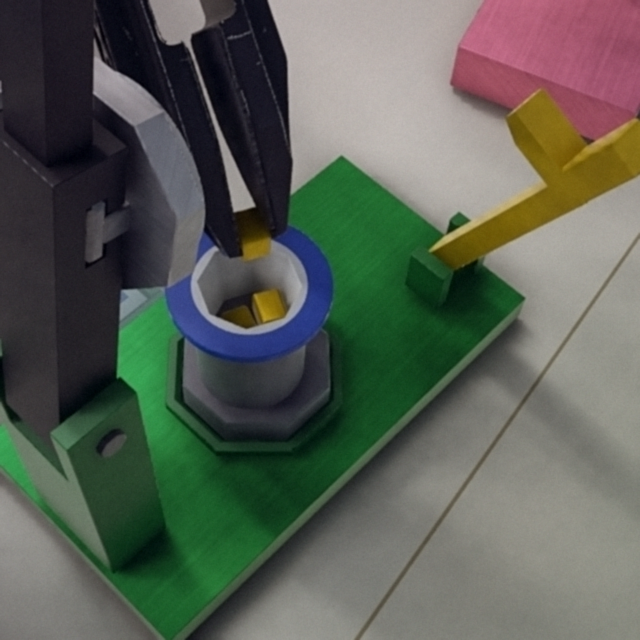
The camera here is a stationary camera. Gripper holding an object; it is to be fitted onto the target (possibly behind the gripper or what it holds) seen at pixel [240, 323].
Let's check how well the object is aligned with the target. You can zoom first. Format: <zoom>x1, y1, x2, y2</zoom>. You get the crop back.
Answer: <zoom>130, 200, 310, 380</zoom>
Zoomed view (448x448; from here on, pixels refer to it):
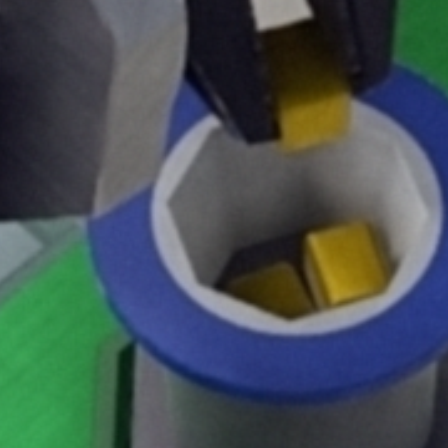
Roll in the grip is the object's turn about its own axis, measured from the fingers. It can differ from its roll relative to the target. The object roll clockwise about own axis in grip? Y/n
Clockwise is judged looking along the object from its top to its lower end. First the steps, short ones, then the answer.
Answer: Across its lower end, its midline runs from (261, 116) to (336, 96)
Square in the fingers, that would run from (263, 120) to (334, 92)
So it's rolled about 7° clockwise
Answer: yes
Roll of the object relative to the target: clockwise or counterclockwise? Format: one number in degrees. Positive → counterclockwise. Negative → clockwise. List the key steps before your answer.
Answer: Across its lower end, its midline runs from (261, 116) to (336, 96)
Matched to the target, that would run from (262, 119) to (334, 93)
So it's rolled about 6° clockwise
Answer: -6
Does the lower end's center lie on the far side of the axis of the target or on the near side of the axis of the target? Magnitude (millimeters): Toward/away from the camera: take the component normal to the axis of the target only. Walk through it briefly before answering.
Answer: Lower end at (298, 106), target at (275, 306)
Gap along the axis ≈ 31.9 mm
Pushed straight on, it lands at (301, 269)
Its miss has a component of 36.6 px to the far side
Scale that way ≈ 7.7 px/mm
Offset = 36.6 / 7.7 = 4.8 mm
Answer: 4.8 mm to the far side
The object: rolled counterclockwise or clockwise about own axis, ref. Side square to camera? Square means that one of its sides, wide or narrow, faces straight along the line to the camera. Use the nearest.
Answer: counterclockwise
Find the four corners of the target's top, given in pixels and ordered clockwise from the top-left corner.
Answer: (221, 280), (288, 254), (329, 332), (261, 359)
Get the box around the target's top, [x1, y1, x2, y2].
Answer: [221, 254, 329, 359]
